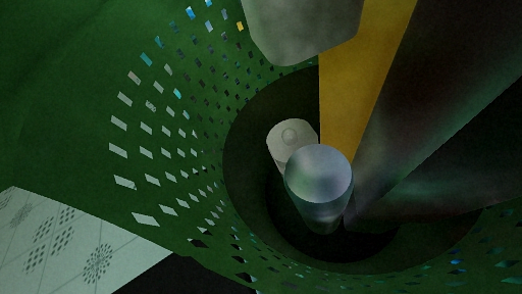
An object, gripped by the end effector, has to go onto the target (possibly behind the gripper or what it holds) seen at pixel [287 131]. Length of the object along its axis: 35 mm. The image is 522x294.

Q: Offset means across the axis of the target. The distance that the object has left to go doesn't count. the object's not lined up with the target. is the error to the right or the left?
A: to the right

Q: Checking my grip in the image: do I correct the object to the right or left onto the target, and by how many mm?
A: Left, 9 mm

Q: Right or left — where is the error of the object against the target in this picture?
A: Right

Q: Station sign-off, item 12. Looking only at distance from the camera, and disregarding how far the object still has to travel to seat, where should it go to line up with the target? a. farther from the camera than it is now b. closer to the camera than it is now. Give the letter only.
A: b

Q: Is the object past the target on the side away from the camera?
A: Yes
